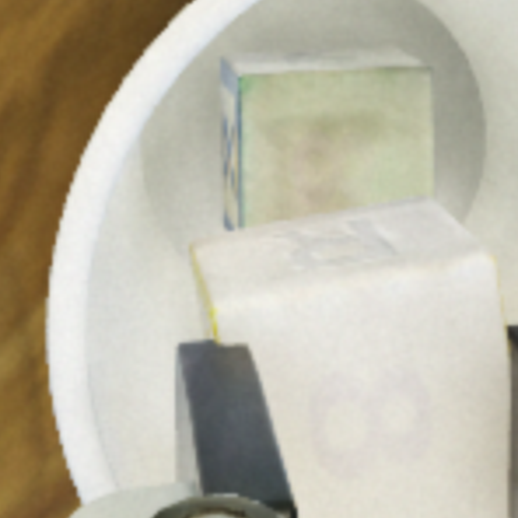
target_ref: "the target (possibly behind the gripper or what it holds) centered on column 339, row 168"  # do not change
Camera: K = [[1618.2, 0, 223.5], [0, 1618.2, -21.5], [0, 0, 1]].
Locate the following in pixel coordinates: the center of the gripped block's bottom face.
(328, 333)

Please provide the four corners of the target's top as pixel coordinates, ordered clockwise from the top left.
(237, 73), (435, 64), (438, 260), (242, 271)

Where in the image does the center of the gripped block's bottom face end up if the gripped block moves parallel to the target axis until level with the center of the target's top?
(269, 231)

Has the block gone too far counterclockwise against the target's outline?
Yes

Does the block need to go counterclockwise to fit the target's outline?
No

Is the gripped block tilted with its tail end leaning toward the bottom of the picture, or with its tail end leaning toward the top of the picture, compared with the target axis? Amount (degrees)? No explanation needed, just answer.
Down, 1°

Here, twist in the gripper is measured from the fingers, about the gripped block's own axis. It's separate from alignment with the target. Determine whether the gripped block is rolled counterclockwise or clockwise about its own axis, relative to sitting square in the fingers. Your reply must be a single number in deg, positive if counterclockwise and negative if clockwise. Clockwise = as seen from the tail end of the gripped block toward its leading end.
8

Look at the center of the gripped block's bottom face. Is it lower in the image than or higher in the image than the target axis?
Lower
